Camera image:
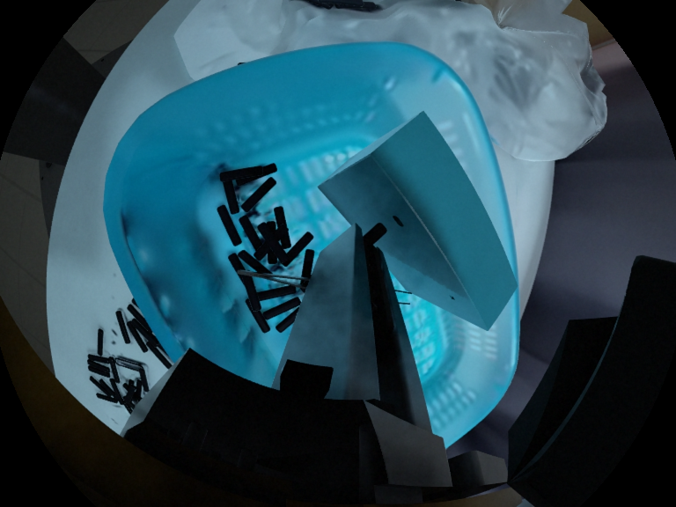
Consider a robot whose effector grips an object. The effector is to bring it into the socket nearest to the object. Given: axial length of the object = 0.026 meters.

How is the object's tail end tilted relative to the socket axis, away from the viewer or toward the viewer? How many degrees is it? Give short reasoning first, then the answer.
Leading end at (384, 225)
10 mm back along its center line: (365, 242)
If it were straight, that would be at (367, 243)
The difference has a component of 1.5 px away from the viewer
At about 0.57 px/mm, that's 1.5 / 0.57 = 2.6 mm
Its tail end leans asin(2.6 / 10) = 15° that way, so its leading end points toward the viewer
Answer: Away, 15 deg
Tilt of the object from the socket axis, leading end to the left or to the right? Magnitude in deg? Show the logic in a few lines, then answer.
Leading end at (384, 225)
10 mm back along its center line: (365, 242)
If it were straight, that would be at (367, 243)
The difference has a component of 1.6 px to the left
At about 2.52 px/mm, that's 1.6 / 2.52 = 0.6 mm
Its tail end leans asin(0.6 / 10) = 3° that way, so its leading end points to the right
Answer: Right, 3 deg
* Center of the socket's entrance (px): (398, 221)
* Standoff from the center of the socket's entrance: 5.6 mm
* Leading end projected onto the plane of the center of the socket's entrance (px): (393, 216)
